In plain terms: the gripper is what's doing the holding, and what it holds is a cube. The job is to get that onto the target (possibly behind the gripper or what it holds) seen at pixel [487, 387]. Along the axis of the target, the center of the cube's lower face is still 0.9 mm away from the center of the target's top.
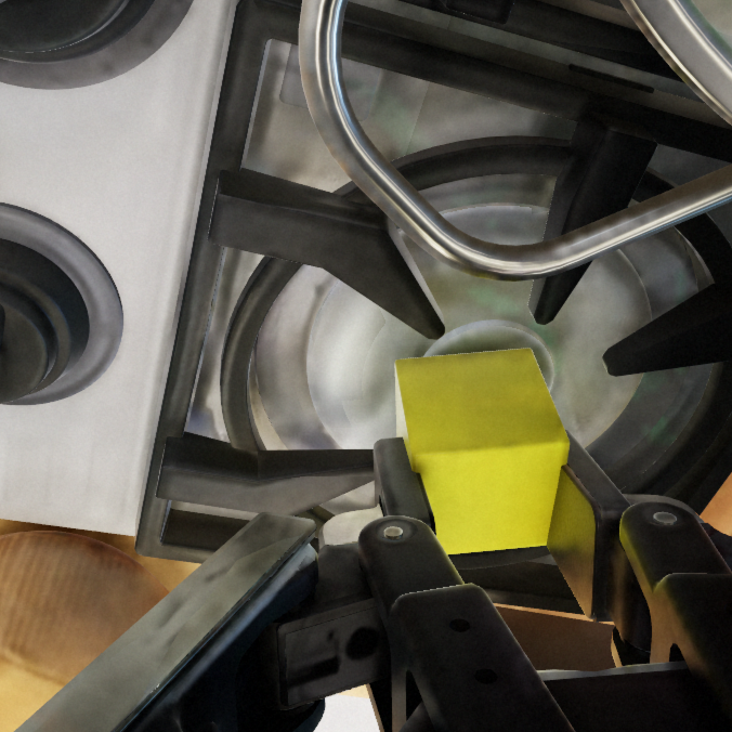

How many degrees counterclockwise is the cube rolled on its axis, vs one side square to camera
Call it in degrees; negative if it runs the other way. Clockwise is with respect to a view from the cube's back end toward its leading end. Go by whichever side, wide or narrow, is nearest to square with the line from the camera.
-12.8

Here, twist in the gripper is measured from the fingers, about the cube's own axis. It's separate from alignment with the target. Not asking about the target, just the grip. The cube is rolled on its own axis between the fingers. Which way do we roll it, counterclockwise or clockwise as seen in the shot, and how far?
Clockwise, 2.6°

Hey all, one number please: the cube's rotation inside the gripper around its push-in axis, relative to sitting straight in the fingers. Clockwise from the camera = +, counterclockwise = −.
-2.6°

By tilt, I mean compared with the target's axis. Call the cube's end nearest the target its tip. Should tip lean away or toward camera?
away

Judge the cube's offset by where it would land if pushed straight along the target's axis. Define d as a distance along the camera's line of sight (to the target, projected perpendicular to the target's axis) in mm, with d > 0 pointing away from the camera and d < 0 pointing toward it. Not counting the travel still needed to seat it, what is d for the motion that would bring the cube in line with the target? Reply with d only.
-2

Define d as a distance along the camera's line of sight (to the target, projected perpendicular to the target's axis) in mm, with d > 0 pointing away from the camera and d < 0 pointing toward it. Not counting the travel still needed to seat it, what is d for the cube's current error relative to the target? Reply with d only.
2
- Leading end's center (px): (461, 404)
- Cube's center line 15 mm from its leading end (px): (474, 451)
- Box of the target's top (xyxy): [421, 332, 553, 437]
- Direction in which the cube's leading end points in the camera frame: [-0.07, -0.59, 0.80]
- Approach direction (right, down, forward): [-0.07, -0.57, 0.82]
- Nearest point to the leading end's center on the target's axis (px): (488, 389)
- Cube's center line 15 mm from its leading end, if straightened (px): (474, 450)
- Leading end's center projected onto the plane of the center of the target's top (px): (460, 401)
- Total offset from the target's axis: 7 mm
